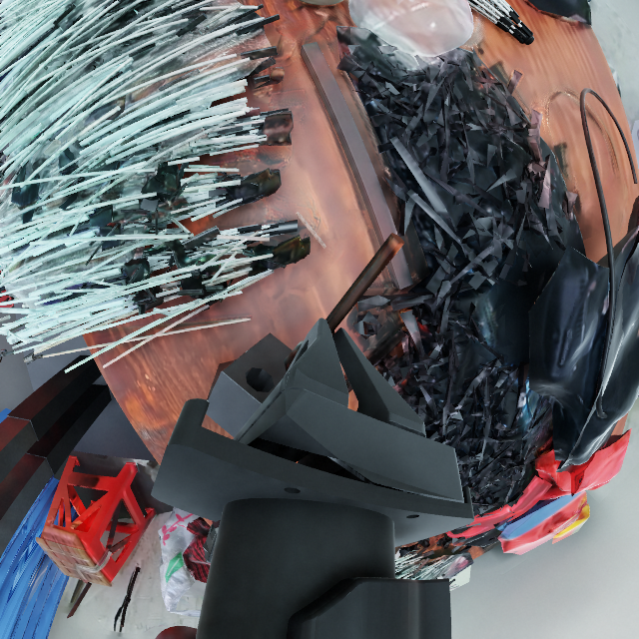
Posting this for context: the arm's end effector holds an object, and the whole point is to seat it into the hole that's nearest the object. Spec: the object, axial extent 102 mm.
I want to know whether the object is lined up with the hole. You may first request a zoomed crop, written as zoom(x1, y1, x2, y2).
zoom(220, 290, 360, 430)
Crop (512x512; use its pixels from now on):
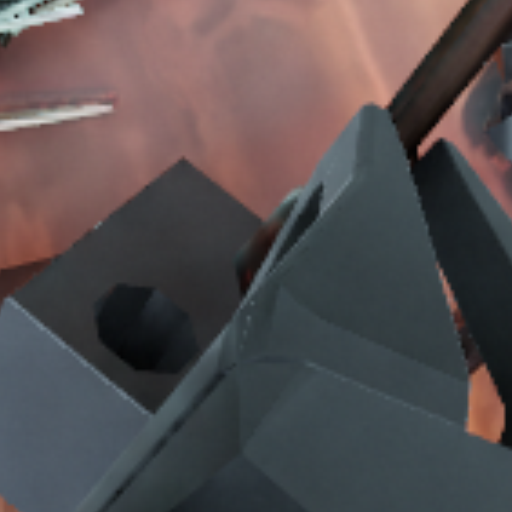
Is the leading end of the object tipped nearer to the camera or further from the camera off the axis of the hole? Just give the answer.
further
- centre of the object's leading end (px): (270, 293)
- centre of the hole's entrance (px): (146, 328)
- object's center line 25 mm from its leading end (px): (340, 205)
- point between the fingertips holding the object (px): (388, 151)
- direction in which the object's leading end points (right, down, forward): [-0.49, 0.65, 0.58]
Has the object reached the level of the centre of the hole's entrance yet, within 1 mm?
no
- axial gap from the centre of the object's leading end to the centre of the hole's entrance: 20 mm
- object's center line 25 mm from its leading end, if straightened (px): (341, 194)
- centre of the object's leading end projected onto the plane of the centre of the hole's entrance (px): (222, 360)
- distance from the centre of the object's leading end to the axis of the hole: 15 mm
